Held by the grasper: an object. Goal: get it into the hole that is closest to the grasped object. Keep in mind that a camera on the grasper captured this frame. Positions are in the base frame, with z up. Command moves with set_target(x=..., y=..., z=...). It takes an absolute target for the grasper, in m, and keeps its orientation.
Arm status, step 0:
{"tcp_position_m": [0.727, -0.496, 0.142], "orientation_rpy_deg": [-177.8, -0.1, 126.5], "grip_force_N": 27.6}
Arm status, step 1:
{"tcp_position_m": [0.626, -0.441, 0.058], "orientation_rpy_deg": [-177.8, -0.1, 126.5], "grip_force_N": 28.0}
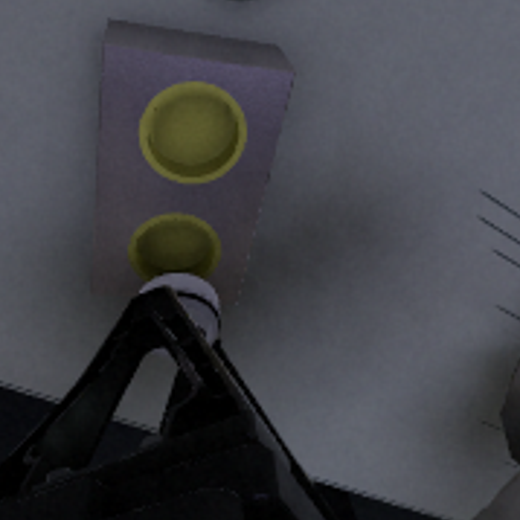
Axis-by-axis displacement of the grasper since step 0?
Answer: [-0.101, 0.055, -0.084]
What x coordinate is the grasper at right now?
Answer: 0.626
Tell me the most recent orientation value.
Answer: [-177.8, -0.1, 126.5]
